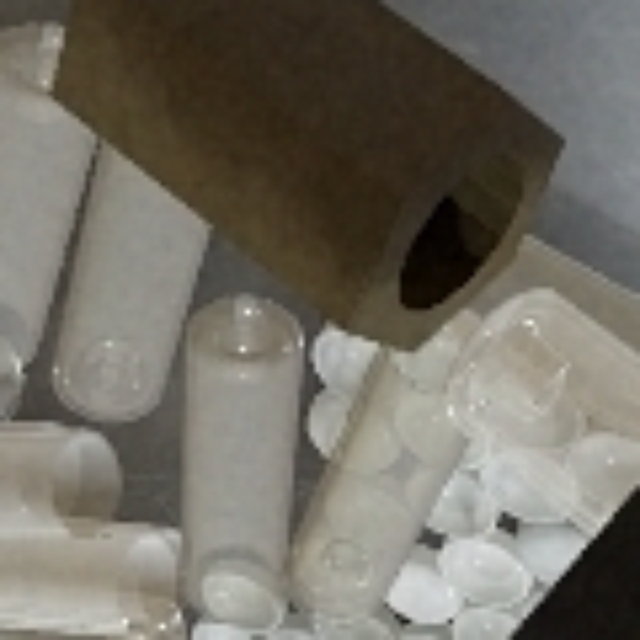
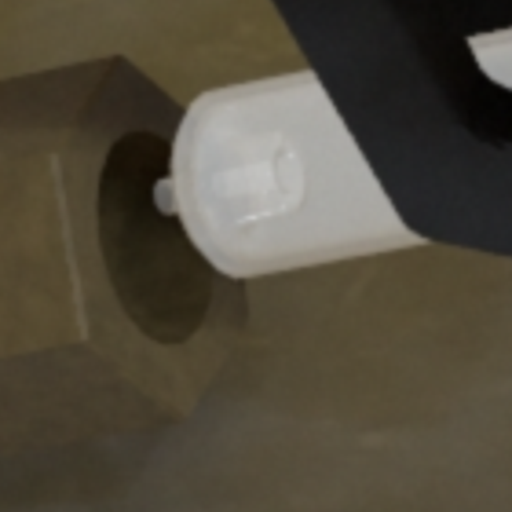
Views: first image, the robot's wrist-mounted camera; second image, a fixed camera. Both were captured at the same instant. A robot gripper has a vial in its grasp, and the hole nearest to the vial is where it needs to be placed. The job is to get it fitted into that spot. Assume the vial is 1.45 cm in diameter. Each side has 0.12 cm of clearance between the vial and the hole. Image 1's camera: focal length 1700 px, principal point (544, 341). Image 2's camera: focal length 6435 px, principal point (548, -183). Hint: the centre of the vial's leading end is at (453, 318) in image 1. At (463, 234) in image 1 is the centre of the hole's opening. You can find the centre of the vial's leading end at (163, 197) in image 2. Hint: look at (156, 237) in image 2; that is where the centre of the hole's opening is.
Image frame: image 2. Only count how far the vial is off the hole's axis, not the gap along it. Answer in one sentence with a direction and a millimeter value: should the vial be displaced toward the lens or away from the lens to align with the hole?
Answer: It should be displaced 6.1 mm away from the lens.

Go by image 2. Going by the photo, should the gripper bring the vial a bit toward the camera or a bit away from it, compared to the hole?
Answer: A bit away from the camera, 6.1 mm.
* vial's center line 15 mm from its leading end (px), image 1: (583, 421)
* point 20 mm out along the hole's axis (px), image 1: (635, 364)
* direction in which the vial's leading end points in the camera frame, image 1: [-0.75, -0.58, 0.31]
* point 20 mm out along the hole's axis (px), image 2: (379, 192)
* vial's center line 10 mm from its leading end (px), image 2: (276, 174)
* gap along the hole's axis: 4.9 mm
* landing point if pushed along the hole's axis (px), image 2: (108, 208)
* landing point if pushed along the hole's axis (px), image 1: (411, 286)

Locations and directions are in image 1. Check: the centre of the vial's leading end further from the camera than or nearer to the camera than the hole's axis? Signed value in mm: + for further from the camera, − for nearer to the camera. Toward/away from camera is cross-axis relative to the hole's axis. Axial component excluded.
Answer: -2.1
